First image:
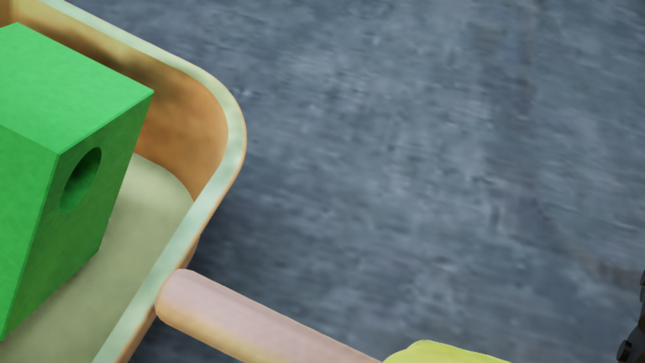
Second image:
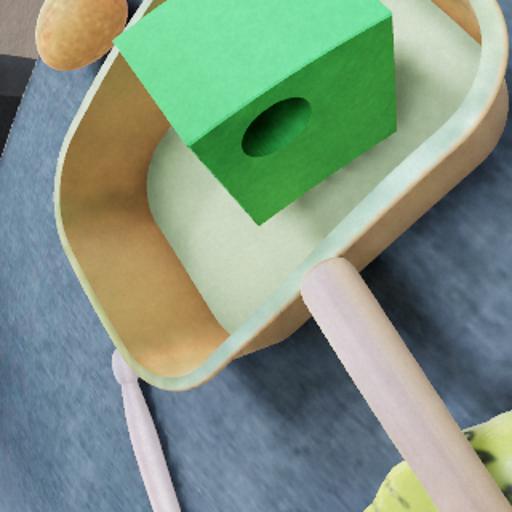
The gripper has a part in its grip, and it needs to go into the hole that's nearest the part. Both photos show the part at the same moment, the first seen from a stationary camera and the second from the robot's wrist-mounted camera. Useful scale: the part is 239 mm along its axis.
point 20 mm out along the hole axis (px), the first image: (146, 213)
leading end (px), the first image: (163, 289)
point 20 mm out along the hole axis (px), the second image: (321, 182)
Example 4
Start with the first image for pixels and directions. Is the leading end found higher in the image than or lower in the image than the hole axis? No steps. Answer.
lower
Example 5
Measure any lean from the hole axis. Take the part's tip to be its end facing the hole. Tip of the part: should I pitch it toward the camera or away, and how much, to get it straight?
Toward, 3.5°
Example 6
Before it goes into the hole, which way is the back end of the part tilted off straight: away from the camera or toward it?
The back end is tilted 3.5° toward the camera.
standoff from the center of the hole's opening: 34 mm
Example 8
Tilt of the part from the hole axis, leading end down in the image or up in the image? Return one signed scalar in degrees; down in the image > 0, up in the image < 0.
1.8
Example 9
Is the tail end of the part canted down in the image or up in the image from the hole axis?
up
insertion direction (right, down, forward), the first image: [-0.89, -0.45, 0.05]
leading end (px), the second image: (319, 269)
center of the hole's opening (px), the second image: (277, 128)
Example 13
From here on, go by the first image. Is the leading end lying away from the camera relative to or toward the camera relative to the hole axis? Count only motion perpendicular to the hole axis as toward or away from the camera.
toward
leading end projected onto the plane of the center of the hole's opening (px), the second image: (247, 173)
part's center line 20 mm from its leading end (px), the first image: (232, 321)
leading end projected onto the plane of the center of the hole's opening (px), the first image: (47, 230)
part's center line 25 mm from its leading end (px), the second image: (375, 351)
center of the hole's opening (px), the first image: (80, 180)
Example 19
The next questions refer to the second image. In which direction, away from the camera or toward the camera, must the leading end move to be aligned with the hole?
toward
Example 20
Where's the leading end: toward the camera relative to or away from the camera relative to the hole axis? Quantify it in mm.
9 mm away
